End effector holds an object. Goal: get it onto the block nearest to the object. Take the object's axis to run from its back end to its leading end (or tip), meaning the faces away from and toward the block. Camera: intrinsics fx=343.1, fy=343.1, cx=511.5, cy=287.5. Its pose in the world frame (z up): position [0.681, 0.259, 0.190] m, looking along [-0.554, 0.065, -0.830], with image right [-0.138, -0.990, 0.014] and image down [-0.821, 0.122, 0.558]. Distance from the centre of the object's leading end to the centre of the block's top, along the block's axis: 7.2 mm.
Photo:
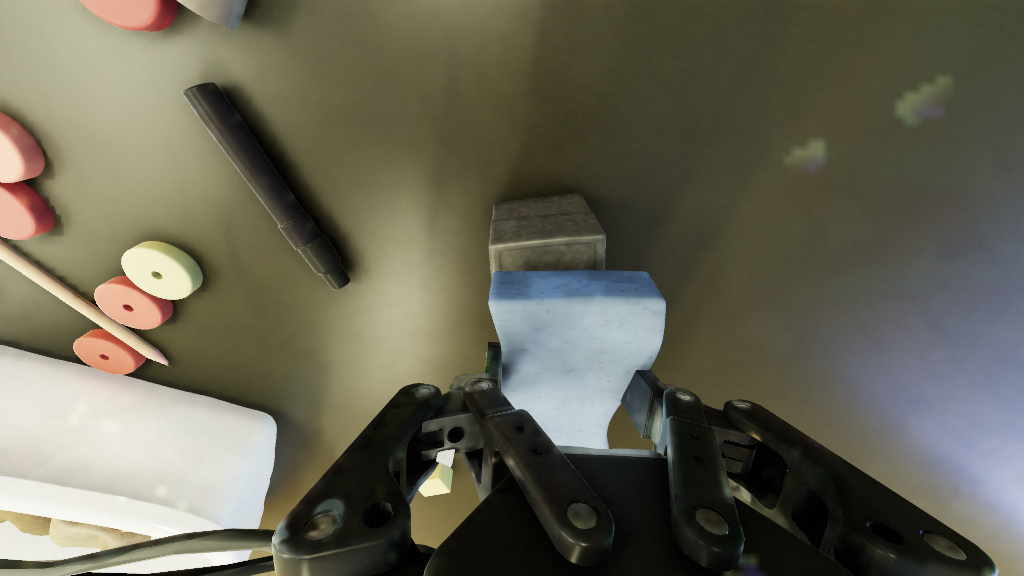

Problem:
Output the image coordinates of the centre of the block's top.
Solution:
[550, 348]
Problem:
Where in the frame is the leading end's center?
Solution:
[557, 357]
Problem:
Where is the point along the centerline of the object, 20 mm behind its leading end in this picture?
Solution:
[562, 391]
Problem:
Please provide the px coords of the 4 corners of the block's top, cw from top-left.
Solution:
[486, 243], [608, 232], [594, 419], [512, 425]
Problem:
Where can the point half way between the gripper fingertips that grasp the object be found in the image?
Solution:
[557, 361]
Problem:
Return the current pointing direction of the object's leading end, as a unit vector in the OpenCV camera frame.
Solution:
[0.00, -0.62, 0.79]
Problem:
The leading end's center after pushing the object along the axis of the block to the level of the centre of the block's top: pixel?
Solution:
[555, 347]
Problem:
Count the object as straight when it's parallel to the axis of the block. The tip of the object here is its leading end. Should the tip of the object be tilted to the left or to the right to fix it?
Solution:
The tip should be tilted to the left.
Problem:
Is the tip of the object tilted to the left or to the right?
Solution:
The tip is tilted to the right.
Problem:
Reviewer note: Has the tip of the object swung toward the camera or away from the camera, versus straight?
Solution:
The tip has swung 4° toward the camera.
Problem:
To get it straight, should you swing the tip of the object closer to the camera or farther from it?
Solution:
farther
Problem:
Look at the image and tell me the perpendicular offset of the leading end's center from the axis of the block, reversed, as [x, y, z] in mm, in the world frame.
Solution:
[-0.3, 2.6, 0.0]
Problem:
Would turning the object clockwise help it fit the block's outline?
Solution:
No.
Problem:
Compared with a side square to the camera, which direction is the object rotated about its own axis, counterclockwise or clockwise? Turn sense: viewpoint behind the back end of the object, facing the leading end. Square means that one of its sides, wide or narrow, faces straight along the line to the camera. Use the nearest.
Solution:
clockwise
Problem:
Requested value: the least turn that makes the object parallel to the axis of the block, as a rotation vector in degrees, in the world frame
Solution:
[1, 4, 0]
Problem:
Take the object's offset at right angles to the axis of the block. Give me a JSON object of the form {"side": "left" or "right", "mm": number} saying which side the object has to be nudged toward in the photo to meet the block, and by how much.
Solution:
{"side": "left", "mm": 3}
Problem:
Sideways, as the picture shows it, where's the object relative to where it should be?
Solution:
Too far right
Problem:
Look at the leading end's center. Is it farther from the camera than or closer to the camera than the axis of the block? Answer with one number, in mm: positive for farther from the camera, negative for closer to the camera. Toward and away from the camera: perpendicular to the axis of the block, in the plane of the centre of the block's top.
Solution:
0
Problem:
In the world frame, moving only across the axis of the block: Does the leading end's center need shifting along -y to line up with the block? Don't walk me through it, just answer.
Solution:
no
